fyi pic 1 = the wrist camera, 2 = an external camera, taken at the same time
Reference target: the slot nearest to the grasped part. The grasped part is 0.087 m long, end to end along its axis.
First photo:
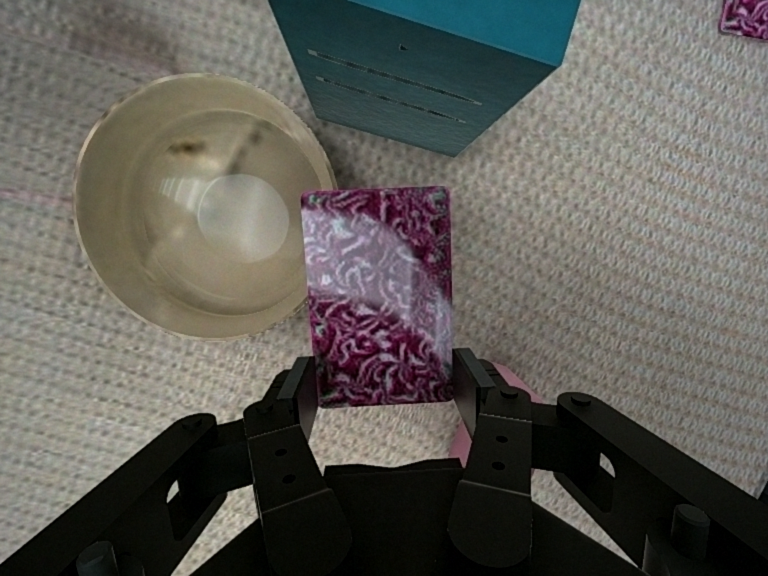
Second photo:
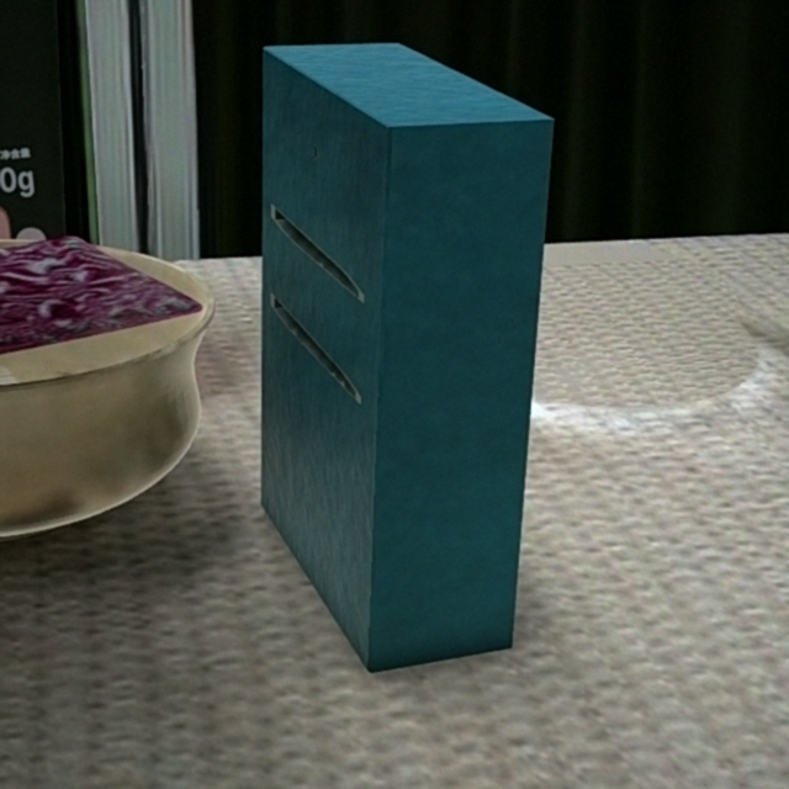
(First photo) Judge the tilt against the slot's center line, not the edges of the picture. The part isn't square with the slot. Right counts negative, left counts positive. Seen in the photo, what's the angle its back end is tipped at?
-17°

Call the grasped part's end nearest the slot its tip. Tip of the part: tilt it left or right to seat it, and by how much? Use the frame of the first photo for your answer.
Right by 17°

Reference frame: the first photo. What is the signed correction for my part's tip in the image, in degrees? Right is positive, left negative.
17°

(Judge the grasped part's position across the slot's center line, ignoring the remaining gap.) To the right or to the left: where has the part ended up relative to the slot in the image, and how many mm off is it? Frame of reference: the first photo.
To the right, 2 mm

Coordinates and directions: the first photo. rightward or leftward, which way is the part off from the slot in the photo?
rightward

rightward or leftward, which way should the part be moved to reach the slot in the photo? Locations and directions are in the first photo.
leftward
